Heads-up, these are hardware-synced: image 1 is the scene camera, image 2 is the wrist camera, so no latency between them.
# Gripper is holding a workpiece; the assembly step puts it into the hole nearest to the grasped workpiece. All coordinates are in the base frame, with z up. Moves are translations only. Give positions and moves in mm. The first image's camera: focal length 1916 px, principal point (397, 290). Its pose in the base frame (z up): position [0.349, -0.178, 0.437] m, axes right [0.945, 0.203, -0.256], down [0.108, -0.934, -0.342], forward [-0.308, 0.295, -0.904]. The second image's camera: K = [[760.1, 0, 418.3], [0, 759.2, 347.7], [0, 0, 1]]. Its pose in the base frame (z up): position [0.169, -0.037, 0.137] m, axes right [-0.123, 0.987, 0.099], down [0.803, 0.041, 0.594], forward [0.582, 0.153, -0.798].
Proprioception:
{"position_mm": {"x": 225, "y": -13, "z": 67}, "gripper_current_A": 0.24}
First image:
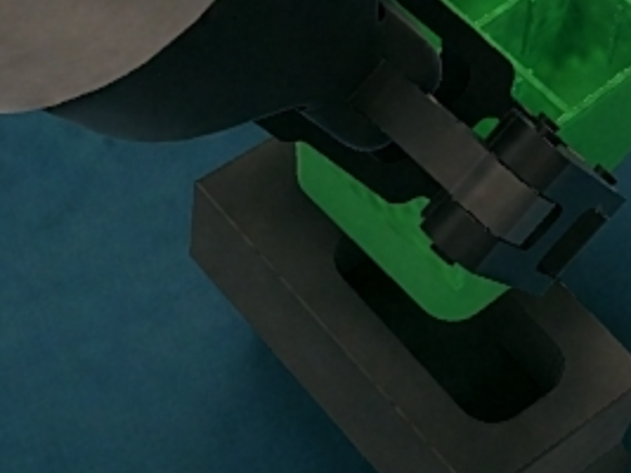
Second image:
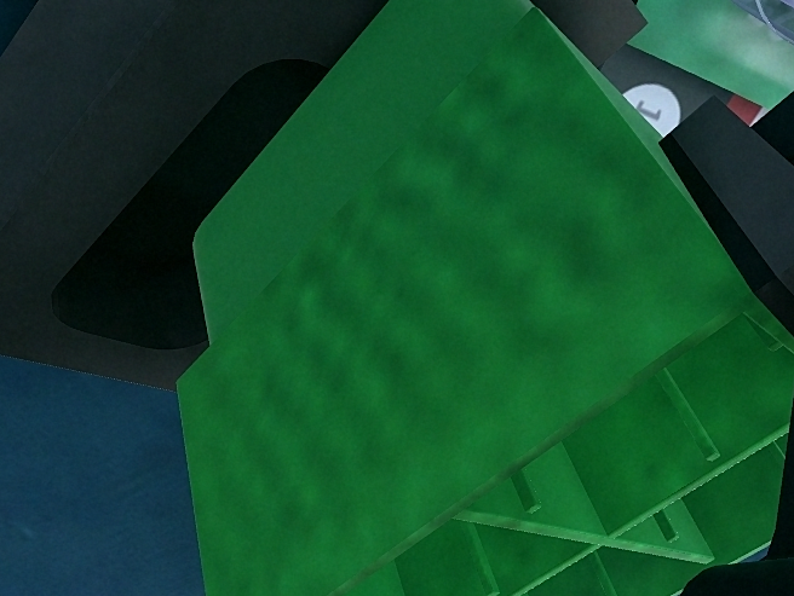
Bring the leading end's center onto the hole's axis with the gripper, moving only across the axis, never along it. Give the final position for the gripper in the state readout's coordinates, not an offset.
{"x": 239, "y": -33, "z": 68}
